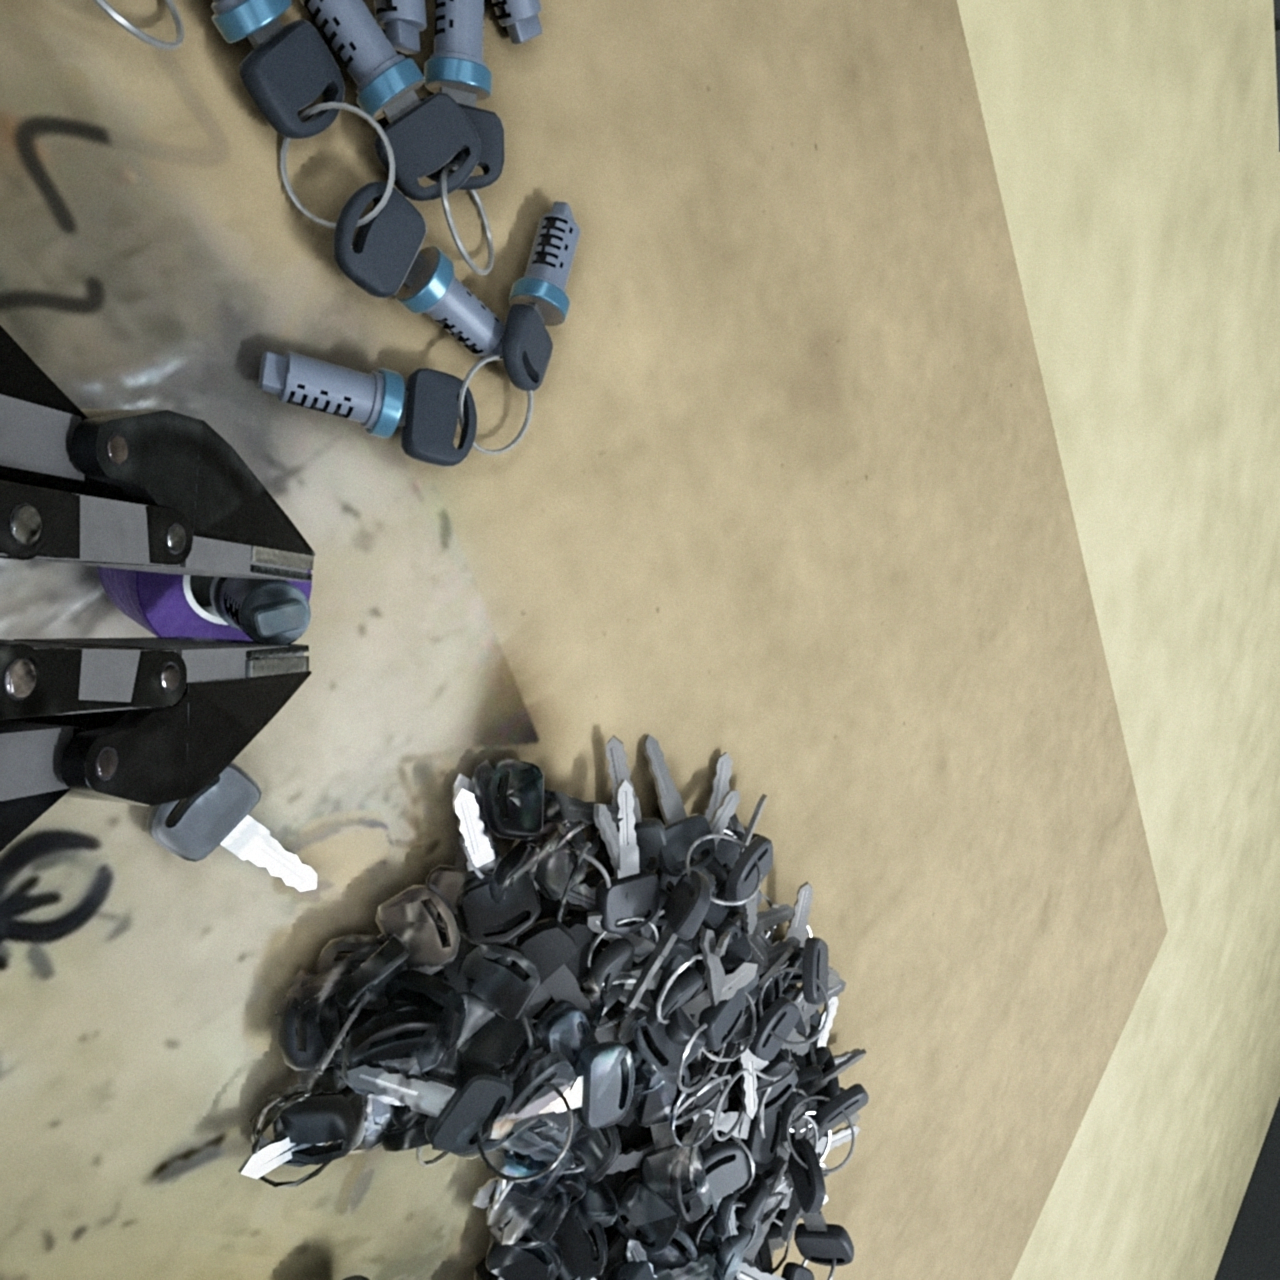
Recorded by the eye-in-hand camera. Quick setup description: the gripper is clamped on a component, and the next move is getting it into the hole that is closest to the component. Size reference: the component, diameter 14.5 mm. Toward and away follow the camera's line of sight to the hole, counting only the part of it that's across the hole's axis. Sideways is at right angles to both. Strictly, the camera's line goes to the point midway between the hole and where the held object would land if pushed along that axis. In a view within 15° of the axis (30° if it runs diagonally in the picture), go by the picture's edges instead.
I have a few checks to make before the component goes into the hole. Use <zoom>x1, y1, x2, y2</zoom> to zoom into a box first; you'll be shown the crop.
<zoom>150, 480, 360, 690</zoom>
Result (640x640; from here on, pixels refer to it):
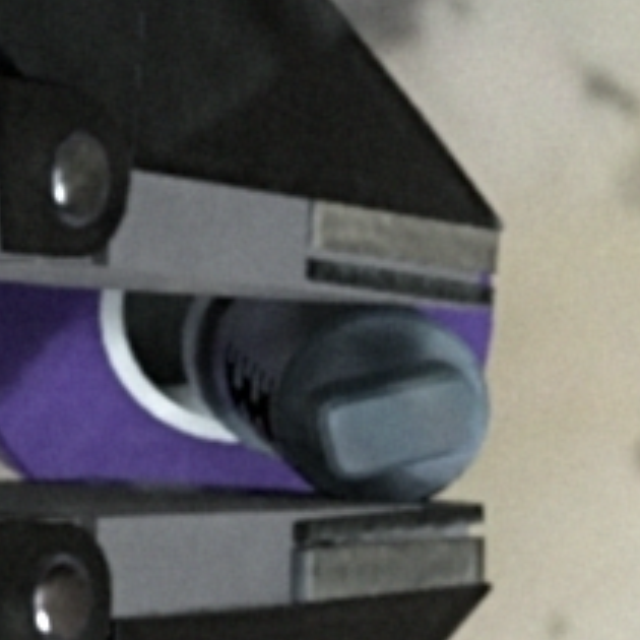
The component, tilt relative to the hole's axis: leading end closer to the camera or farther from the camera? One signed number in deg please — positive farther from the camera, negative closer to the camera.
5
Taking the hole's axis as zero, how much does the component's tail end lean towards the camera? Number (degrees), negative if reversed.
5
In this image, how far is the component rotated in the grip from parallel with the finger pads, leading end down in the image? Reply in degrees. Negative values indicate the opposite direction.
-9
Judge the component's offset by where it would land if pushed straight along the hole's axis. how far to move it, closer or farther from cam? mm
closer, 3.2 mm
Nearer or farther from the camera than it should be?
farther
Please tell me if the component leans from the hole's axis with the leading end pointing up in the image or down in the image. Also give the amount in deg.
Up, 4°
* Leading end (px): [299, 345]
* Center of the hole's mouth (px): [244, 312]
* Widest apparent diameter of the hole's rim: 241 px
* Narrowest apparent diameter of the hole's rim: 223 px
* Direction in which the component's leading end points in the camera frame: [-0.57, -0.20, 0.80]
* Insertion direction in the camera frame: [-0.65, -0.17, 0.74]
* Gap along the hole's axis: 2.9 mm
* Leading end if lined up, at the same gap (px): [257, 317]
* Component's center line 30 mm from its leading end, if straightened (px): [456, 407]
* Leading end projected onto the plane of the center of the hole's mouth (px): [286, 339]
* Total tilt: 6°
